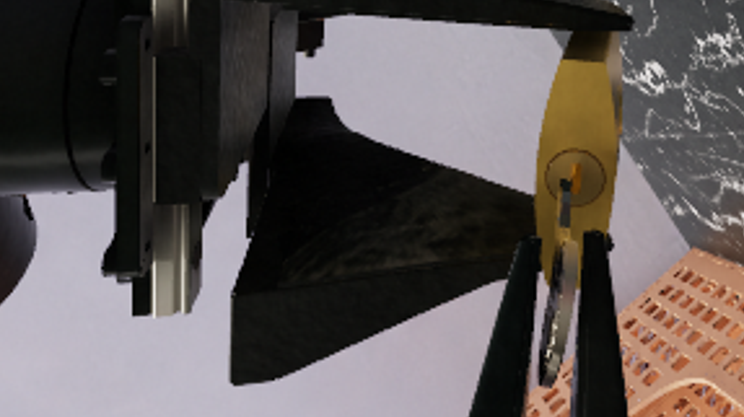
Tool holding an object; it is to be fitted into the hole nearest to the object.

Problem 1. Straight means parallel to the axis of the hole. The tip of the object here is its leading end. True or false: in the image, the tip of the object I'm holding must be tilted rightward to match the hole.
True

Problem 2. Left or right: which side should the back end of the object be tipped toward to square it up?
Left

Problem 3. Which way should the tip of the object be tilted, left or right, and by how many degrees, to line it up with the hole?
Right, 6.1 degrees

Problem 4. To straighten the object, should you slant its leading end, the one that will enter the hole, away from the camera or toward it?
away

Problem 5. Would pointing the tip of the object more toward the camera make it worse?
Yes

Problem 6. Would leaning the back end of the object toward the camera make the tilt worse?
No

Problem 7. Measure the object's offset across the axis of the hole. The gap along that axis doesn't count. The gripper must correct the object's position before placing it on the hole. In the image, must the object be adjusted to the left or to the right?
To the right

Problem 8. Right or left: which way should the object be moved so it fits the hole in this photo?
right
